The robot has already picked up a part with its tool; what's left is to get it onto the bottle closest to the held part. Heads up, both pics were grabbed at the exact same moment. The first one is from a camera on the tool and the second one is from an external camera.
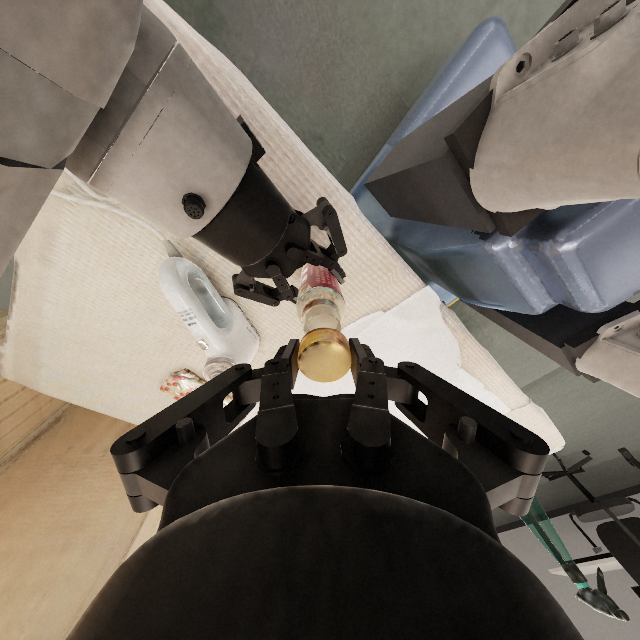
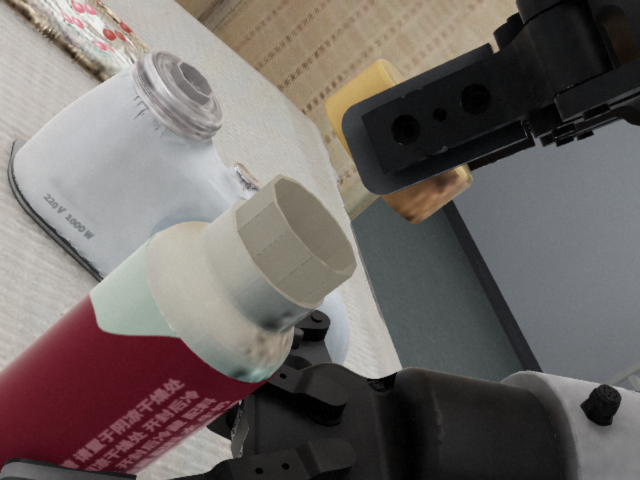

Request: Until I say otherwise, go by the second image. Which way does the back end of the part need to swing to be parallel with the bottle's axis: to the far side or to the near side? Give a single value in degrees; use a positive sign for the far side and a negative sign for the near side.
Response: -3
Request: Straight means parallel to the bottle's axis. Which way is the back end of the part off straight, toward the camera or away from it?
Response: Away from the camera, by 3°.
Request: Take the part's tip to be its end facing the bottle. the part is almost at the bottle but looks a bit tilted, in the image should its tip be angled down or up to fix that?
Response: its tip should be angled down.
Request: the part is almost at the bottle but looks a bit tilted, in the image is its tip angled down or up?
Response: its tip is angled up.
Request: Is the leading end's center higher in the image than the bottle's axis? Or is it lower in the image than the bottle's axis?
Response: Higher
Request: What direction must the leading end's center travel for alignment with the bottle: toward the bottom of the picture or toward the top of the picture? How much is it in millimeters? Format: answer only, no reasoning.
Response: Down, 3.3 mm
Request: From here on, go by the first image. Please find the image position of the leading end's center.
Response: (324, 348)
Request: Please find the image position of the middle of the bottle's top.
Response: (322, 329)
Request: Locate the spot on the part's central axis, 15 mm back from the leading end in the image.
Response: (324, 360)
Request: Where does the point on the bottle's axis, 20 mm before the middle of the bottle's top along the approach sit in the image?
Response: (323, 342)
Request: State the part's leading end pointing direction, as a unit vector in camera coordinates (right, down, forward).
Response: [0.02, -0.49, 0.87]
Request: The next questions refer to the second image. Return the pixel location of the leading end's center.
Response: (372, 162)
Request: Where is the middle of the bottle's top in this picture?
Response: (315, 224)
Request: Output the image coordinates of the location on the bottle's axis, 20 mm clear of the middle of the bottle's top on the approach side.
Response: (370, 179)
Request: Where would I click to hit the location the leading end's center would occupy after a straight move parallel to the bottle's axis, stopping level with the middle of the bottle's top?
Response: (308, 215)
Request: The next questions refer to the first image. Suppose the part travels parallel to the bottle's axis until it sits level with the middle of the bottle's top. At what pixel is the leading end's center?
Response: (322, 332)
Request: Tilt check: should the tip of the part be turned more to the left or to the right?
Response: left
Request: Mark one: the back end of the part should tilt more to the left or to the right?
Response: right
